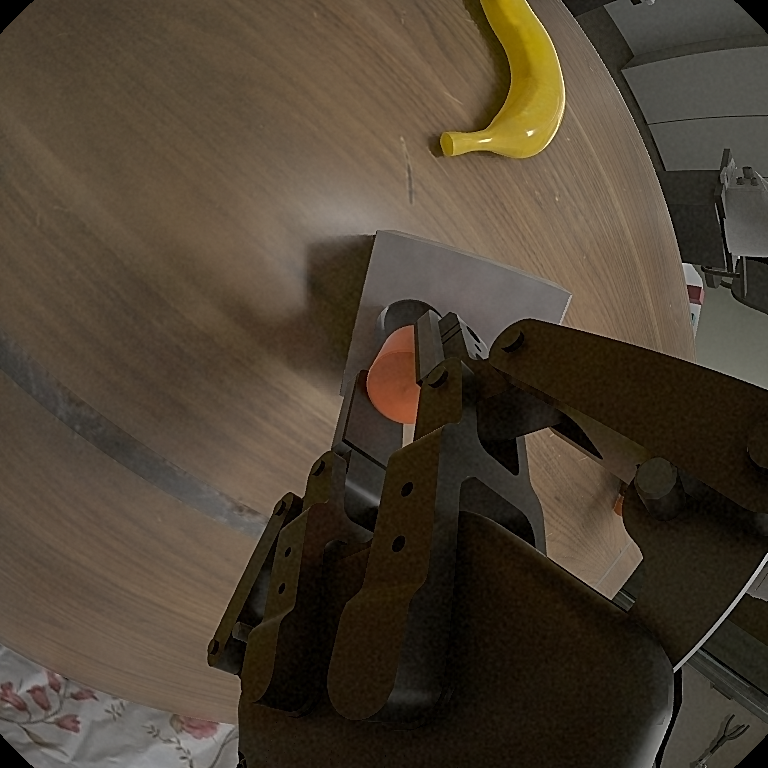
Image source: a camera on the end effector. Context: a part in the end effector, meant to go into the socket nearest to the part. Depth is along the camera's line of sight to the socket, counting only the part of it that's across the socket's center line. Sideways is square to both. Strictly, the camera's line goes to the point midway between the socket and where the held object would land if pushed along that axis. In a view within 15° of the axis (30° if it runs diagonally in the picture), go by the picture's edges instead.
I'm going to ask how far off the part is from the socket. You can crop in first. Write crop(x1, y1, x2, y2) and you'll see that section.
crop(320, 280, 510, 470)
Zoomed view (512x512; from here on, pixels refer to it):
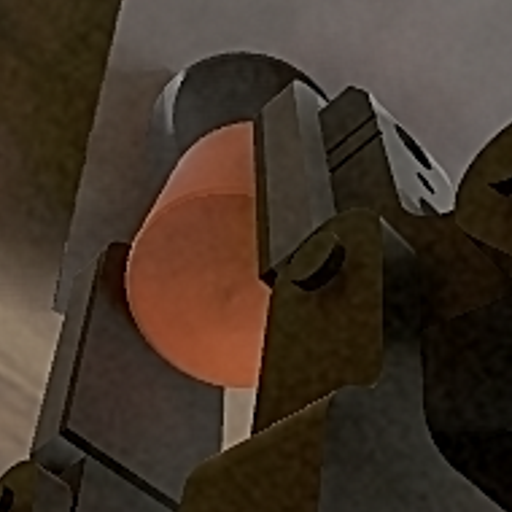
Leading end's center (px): (261, 215)
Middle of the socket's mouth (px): (244, 152)
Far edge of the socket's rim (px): (200, 233)
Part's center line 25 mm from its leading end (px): (232, 297)
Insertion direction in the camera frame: [0.25, -0.40, 0.88]
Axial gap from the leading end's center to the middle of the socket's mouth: 3 mm
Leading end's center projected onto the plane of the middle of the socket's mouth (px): (265, 208)
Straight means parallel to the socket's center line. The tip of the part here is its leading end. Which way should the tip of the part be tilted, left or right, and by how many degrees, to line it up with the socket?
Right, 3 degrees
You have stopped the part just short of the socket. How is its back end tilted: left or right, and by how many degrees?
Right, 3°
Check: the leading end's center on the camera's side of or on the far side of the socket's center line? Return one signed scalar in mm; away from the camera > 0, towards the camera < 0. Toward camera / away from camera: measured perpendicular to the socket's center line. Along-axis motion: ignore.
6
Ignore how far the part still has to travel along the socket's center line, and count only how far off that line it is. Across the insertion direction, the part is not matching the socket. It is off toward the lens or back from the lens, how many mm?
Back from the lens, 6 mm.
